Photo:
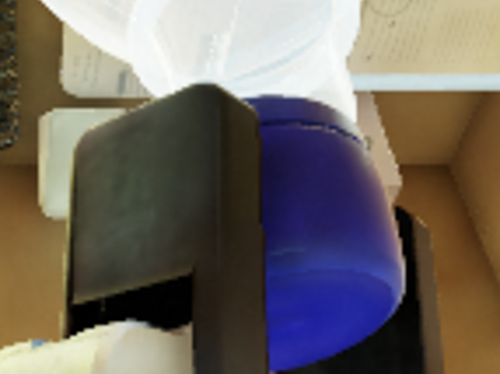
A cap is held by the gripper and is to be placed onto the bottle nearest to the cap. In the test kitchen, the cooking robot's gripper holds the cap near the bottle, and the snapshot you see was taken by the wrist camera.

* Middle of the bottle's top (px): (271, 126)
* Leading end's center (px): (245, 169)
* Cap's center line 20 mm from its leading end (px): (281, 310)
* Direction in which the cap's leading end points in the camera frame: [-0.21, -0.74, 0.64]
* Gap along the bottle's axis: 0.0053 m
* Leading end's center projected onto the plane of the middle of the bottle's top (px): (238, 138)
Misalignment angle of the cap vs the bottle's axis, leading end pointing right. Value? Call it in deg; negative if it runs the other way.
0
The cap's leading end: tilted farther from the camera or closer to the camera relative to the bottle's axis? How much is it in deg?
Closer, 6°
